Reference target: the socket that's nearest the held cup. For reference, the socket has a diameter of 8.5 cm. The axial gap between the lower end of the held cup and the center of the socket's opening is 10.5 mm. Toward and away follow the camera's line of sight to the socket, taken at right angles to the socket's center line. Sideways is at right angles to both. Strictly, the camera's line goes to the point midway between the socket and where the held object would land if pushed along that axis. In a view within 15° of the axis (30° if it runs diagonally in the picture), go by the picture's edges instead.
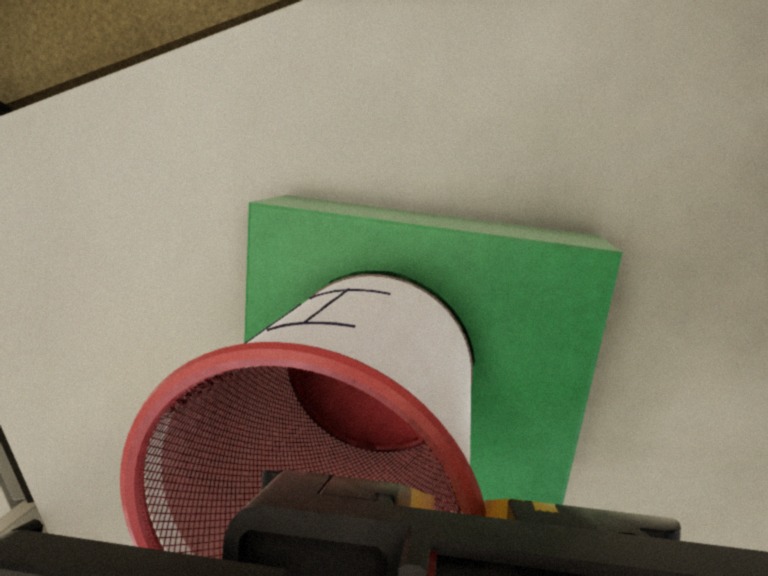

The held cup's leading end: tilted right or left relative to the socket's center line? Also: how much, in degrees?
0.0 degrees
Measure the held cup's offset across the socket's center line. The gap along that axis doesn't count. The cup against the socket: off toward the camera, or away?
toward the camera
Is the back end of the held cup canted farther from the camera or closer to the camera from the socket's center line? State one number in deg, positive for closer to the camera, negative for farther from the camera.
-0.3
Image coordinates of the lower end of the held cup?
x=376, y=365
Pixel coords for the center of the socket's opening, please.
x=377, y=364
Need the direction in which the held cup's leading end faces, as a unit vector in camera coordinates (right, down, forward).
[0.20, -0.25, 0.95]
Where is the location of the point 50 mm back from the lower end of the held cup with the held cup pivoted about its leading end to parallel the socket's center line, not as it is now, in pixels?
x=344, y=425
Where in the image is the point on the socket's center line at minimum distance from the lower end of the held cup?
x=372, y=373
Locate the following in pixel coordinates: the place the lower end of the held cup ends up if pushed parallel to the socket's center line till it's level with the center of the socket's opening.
x=381, y=356
